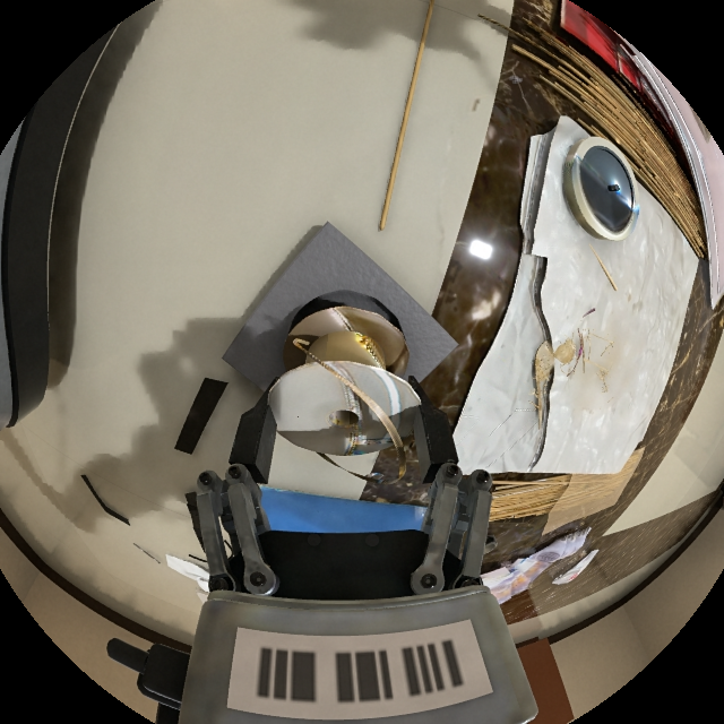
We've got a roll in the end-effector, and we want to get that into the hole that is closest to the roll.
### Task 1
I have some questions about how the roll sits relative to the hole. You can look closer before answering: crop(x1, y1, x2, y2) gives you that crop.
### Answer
crop(170, 210, 480, 520)
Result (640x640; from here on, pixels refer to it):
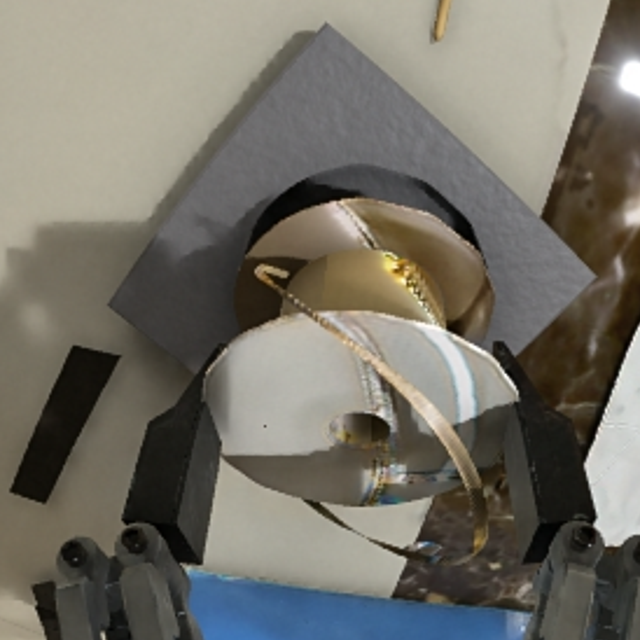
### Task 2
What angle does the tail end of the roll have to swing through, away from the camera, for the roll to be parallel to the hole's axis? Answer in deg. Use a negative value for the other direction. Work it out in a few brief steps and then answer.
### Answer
If it were straight, the roll would be seen about 22° from end-on
It's seen about 42° from end-on
Its tail end leans 42 - 22 = 20° away from the camera, so its leading end points toward the camera
=> -20
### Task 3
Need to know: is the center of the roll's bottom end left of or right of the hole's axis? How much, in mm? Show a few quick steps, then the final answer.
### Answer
Leading end at (364, 310), hole at (362, 291)
Gap along the axis ≈ 14.7 mm
Pushed straight in, it lands at (365, 293)
Its miss has a component of 2.4 px right
Scale that way ≈ 3.18 px/mm
Offset = 2.4 / 3.18 = 0.8 mm
=> 0.8 mm right
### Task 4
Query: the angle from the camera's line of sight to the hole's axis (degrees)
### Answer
21
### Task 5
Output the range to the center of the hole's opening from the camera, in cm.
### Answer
18.7 cm
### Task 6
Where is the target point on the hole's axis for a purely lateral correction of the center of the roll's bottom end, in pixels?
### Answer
(361, 309)
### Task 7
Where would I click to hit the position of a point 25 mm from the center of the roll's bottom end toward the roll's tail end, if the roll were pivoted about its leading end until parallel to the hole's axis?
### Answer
(362, 348)
